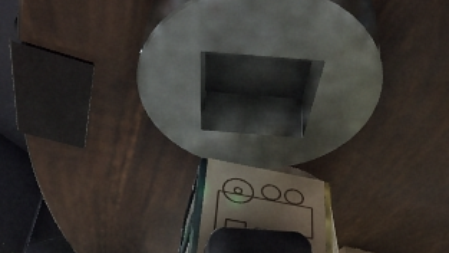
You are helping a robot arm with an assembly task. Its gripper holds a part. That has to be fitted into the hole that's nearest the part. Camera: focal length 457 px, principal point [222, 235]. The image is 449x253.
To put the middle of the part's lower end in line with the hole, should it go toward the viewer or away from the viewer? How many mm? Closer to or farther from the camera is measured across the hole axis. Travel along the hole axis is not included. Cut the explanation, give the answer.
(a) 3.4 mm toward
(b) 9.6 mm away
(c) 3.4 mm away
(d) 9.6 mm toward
c
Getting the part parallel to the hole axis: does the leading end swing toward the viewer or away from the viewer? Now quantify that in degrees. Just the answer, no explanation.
toward, 1°
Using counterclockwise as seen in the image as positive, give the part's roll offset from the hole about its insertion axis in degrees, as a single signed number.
-10
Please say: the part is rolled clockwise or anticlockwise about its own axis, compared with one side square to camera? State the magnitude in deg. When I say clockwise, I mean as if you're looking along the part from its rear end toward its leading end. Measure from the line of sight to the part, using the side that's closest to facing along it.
clockwise, 14°
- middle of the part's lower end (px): [250, 200]
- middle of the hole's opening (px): [256, 99]
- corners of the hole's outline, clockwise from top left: [200, 51], [325, 61], [302, 138], [200, 130]
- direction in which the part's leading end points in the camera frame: [0.08, -0.88, 0.47]
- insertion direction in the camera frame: [0.07, -0.89, 0.46]
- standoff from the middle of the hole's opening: 38.4 mm
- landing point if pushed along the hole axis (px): [255, 90]
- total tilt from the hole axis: 1°
